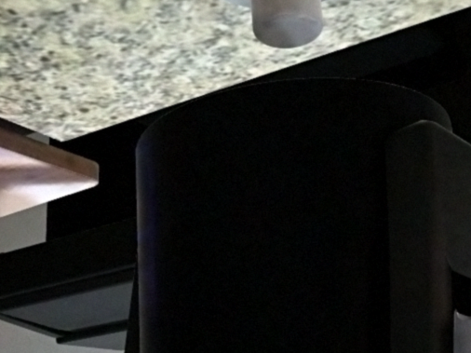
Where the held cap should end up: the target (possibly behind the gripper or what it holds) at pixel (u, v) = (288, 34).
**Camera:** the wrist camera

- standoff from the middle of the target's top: 19 mm
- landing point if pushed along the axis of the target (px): (286, 48)
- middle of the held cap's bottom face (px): (294, 147)
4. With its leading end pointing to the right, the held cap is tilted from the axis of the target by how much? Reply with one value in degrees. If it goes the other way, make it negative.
0
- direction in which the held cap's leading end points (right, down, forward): [-0.10, -0.93, 0.35]
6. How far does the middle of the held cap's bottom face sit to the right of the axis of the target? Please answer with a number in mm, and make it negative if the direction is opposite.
-1
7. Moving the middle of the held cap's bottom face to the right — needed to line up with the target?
yes
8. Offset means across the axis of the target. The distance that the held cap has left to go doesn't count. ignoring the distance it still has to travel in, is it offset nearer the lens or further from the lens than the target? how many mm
further from the lens, 5 mm
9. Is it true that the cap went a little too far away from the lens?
Yes
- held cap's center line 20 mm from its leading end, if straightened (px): (305, 266)
